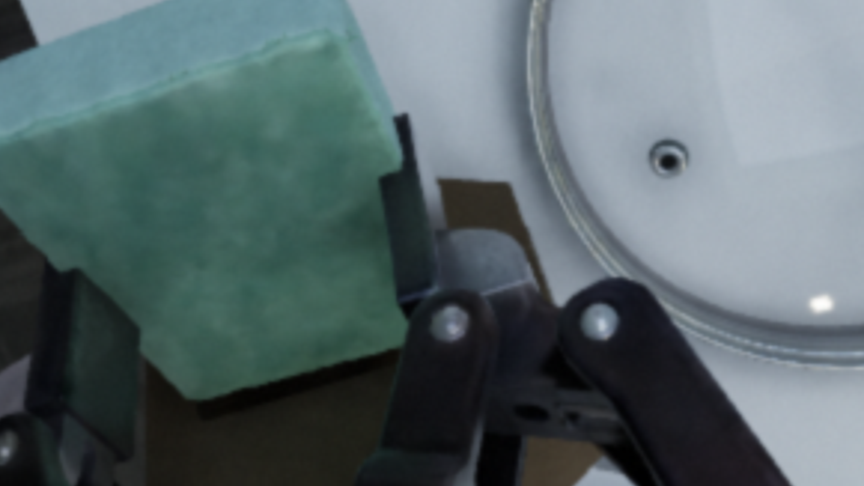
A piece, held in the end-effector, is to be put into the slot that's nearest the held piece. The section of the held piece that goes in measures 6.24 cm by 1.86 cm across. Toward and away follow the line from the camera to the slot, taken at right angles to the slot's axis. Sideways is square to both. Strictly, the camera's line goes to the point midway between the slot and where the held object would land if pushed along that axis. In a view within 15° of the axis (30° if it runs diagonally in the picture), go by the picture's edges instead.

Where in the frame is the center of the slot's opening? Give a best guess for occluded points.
(335, 340)
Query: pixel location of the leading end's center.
(328, 334)
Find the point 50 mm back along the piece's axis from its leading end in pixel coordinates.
(227, 186)
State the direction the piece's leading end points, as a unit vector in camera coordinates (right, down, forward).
[0.32, 0.59, 0.74]
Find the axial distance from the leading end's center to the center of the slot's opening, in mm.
5.1 mm
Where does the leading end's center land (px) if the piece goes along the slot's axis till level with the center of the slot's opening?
(337, 347)
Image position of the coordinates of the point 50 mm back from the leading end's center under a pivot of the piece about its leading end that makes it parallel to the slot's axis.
(221, 183)
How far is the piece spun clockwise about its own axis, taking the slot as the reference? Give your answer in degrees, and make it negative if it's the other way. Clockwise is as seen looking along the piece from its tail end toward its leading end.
2
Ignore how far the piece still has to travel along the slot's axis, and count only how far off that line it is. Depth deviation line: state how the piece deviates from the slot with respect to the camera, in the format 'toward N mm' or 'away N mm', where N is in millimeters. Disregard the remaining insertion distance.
toward 1.6 mm
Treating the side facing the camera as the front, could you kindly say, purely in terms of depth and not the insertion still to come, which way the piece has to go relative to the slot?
Toward the back
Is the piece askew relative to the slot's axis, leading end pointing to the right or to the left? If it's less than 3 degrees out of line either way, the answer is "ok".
ok
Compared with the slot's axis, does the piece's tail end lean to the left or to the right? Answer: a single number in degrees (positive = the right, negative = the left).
1
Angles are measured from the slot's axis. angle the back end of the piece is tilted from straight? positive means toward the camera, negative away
+2°
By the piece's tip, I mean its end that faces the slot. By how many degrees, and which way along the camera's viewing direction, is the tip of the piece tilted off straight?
2° away from the camera
